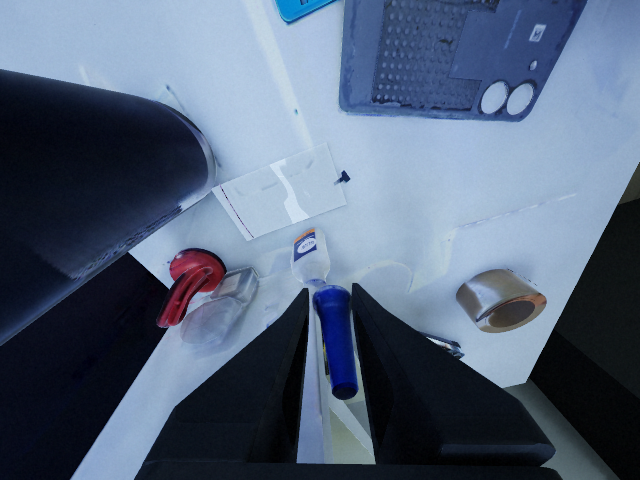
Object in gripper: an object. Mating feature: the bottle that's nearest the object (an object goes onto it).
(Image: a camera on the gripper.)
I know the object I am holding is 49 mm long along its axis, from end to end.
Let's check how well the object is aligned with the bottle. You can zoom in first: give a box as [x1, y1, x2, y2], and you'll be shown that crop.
[190, 200, 440, 450]
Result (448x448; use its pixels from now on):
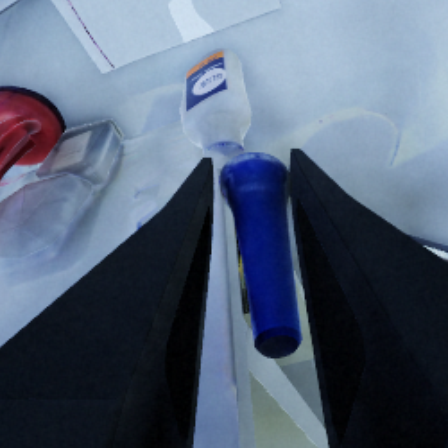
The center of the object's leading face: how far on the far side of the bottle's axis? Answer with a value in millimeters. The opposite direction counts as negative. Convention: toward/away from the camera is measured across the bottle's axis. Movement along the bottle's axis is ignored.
-18.8
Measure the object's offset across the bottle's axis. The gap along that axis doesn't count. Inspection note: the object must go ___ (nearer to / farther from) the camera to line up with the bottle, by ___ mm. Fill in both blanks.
Farther from, 18.8 mm
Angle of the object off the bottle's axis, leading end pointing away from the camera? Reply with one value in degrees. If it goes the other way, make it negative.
7
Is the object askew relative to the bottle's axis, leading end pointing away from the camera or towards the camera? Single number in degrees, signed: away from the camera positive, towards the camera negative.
7
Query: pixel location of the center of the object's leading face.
(253, 177)
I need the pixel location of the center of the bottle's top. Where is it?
(224, 155)
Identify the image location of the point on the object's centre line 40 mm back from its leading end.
(273, 304)
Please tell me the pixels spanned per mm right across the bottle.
2.3
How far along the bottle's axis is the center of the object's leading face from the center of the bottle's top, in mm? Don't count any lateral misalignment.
30.3 mm
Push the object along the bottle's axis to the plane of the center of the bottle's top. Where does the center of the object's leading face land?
(244, 118)
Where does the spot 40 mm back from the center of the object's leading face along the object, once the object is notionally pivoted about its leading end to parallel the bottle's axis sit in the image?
(276, 315)
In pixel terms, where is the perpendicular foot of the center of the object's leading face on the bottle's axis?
(229, 217)
